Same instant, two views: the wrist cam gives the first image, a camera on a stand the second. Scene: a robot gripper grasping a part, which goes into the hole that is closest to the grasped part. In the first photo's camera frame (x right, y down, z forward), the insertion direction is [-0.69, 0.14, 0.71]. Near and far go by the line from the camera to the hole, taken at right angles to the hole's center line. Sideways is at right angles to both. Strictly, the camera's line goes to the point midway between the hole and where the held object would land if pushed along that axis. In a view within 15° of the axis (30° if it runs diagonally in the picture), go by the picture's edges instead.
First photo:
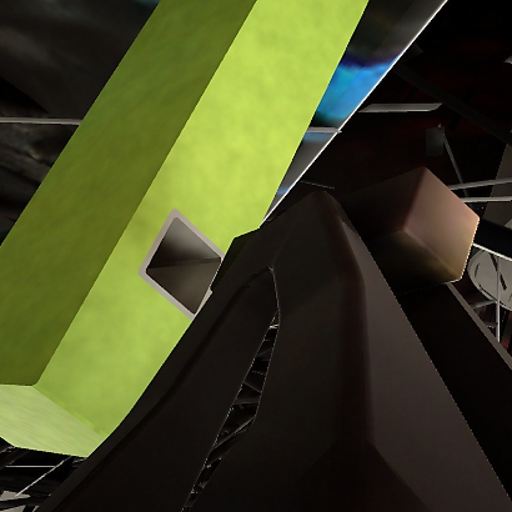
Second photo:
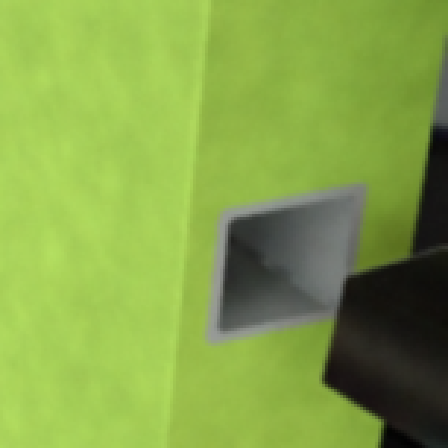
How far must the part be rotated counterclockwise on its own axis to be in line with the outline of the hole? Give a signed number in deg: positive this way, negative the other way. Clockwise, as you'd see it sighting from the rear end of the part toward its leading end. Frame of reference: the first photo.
1
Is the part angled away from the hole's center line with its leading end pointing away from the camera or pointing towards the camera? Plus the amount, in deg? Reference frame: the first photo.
5° away
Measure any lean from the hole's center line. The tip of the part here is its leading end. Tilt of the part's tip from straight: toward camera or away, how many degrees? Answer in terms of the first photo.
Away, 5°
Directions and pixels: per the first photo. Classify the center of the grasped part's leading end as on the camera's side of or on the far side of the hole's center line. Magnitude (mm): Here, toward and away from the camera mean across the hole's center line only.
0.3 mm to the far side
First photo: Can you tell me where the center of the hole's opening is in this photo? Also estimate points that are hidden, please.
[185, 265]
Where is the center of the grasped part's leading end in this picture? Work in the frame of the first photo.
[246, 283]
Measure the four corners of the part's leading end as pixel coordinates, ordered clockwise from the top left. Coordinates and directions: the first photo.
[232, 236], [283, 277], [260, 331], [206, 289]
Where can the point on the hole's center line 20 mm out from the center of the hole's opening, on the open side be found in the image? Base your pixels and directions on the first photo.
[271, 257]
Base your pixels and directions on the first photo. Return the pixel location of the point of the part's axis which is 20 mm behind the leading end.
[333, 256]
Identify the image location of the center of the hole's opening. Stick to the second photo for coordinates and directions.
[285, 264]
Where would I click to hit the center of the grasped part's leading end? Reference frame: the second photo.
[381, 314]
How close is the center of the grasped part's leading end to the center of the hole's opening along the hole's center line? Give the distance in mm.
13.9 mm
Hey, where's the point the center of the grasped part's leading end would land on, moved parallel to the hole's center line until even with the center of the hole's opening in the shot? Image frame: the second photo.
[264, 243]
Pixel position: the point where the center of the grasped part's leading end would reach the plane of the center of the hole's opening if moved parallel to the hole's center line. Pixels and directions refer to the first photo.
[188, 287]
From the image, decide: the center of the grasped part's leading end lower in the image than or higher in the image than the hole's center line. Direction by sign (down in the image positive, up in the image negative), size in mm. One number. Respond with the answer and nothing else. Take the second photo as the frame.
-0.6
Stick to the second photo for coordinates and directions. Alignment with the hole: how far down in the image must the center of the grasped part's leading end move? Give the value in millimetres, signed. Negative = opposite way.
0.6
